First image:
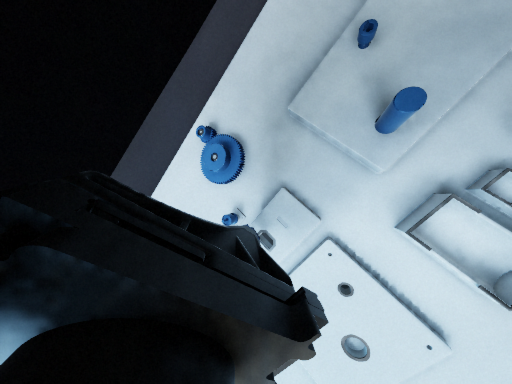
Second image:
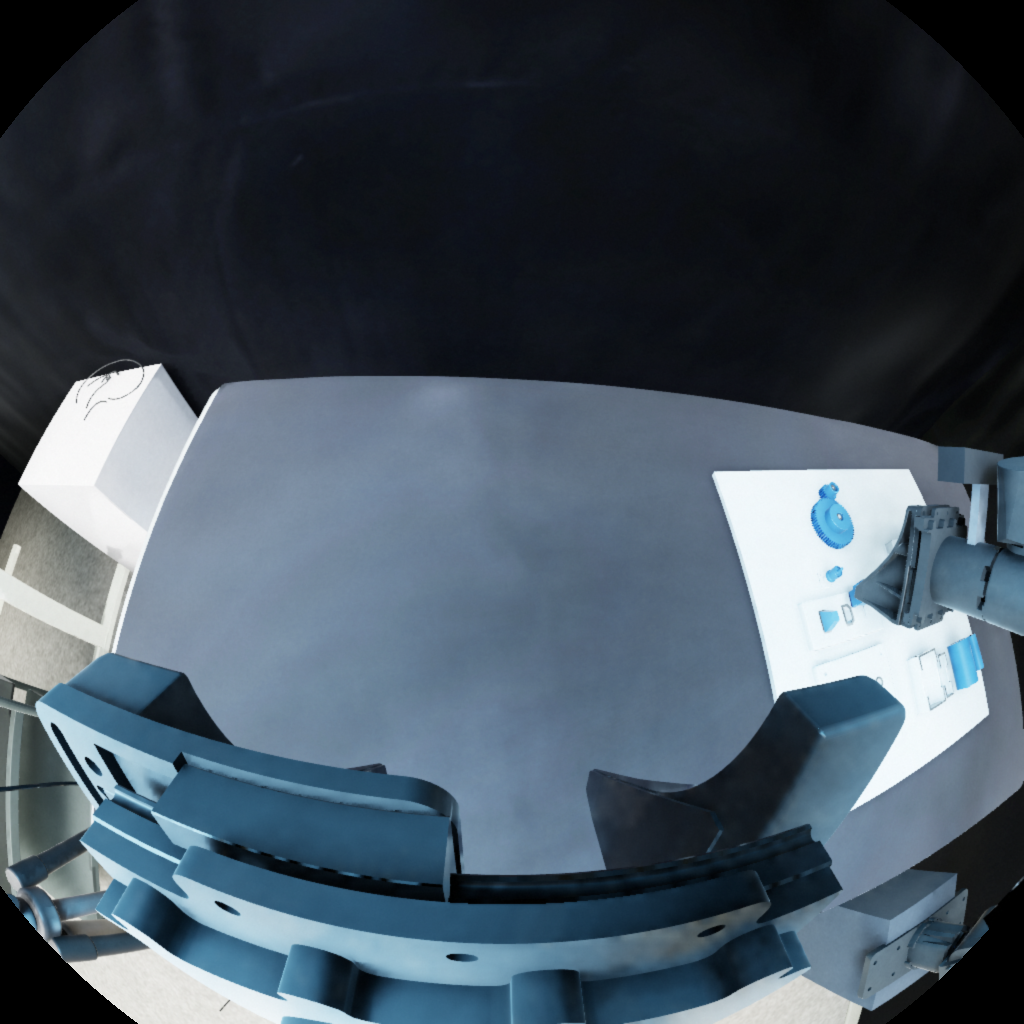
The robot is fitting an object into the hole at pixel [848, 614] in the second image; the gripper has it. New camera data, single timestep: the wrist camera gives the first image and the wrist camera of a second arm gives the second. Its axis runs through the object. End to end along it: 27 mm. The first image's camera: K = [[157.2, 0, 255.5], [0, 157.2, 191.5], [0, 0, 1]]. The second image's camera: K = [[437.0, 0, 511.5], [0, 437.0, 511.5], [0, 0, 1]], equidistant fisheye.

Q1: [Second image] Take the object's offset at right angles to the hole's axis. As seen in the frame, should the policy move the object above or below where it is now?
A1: Below
